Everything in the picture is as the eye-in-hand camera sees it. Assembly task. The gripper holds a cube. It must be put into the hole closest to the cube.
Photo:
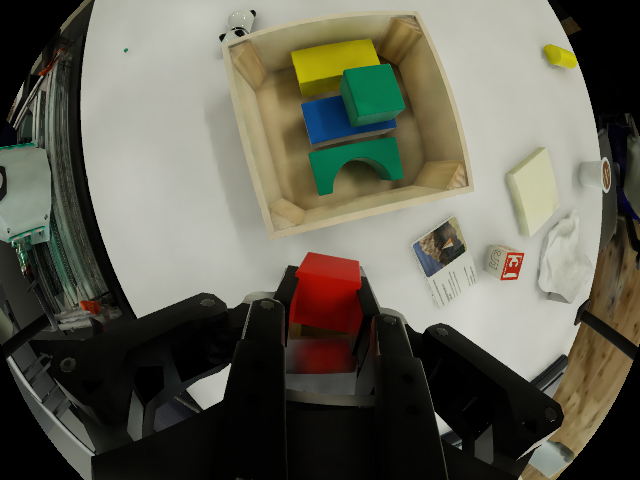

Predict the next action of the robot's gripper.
Tilt the cube's tail end 10.0 deg left, pivoting on its leading end. Turn it 7.4 deg counterclockwise, as seen from its tail end. Shift the cube 1 mm right and 2 mm to the far side. Then guide it straight in.
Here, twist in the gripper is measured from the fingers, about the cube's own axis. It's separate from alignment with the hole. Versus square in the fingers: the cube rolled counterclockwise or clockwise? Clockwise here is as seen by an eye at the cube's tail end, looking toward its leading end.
clockwise
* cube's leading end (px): [322, 312]
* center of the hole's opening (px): [324, 318]
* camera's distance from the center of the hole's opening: 13.3 cm
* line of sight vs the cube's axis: 57.3 deg
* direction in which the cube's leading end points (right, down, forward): [-0.15, 0.95, 0.26]
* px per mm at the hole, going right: 1.8
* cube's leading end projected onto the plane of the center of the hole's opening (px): [323, 320]
